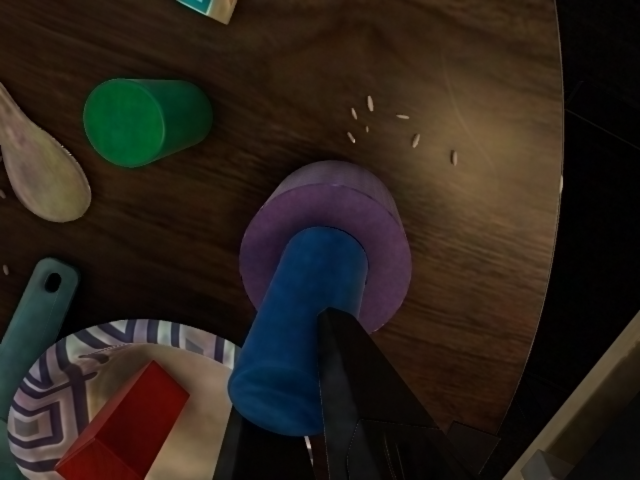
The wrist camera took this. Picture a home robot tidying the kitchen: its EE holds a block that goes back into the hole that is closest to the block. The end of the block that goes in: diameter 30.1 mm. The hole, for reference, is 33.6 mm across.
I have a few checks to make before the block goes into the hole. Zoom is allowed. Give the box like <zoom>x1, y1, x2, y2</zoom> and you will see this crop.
<zoom>140, 80, 520, 460</zoom>
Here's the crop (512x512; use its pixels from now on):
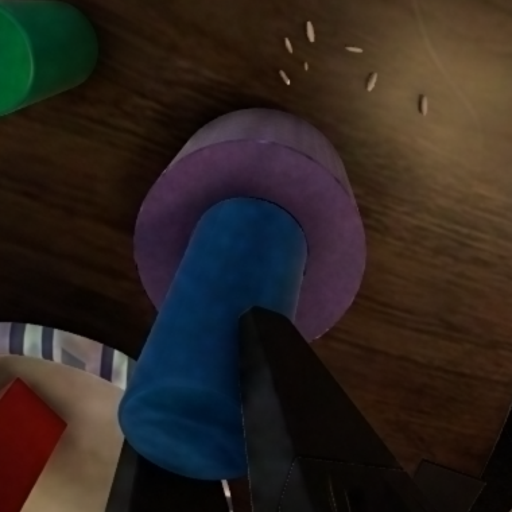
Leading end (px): (251, 242)
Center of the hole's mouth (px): (248, 254)
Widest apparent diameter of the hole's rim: 121 px
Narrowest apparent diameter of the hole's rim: 112 px
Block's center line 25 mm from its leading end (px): (231, 307)
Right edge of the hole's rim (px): (308, 265)
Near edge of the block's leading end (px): (258, 196)
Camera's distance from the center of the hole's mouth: 17.6 cm
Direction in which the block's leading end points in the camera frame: [0.19, -0.57, 0.80]
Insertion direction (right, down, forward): [0.08, -0.31, 0.95]
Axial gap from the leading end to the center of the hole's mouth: 7 mm
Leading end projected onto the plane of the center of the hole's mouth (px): (252, 234)
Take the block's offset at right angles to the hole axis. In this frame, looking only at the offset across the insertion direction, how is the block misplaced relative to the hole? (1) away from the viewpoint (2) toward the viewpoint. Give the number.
2
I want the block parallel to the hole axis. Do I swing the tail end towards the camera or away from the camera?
Towards
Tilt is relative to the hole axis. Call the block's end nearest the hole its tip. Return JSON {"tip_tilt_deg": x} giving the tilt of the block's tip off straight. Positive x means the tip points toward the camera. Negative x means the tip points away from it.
{"tip_tilt_deg": 18}
